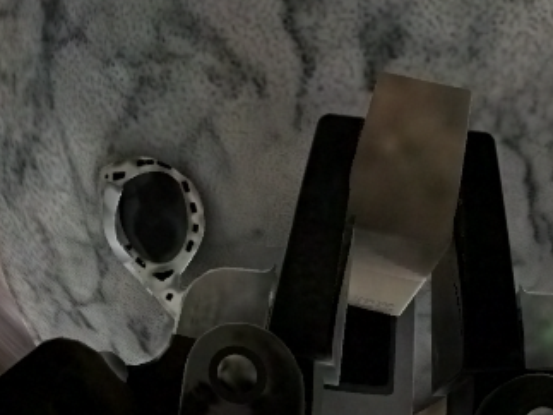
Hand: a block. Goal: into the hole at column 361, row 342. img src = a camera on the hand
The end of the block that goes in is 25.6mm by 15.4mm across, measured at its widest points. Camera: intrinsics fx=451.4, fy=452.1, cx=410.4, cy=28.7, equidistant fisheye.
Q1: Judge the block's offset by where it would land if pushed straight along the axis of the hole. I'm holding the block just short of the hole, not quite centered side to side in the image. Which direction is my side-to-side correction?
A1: Leftward.
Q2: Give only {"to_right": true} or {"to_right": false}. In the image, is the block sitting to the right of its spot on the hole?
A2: {"to_right": true}
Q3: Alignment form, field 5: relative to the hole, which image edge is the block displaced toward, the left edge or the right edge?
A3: Right edge
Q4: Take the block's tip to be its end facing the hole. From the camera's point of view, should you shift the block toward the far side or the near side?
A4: The near side
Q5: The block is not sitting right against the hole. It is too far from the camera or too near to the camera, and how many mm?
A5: Too far from the camera, by 16.5 mm.
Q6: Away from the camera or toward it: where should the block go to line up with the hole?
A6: Toward it
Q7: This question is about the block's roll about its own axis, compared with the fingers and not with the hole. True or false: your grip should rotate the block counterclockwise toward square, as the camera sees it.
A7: True
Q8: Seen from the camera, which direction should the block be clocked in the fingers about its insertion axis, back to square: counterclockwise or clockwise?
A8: counterclockwise
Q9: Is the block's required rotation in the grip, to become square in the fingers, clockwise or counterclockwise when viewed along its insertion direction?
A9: Counterclockwise
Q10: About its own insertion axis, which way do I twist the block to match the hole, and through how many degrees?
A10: Counterclockwise, through 9.0 degrees.
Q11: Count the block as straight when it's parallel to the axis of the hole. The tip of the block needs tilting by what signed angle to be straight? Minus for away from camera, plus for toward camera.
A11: +13.1°
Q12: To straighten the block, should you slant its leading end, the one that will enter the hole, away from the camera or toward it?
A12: toward
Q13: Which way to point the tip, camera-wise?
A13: Toward the camera.
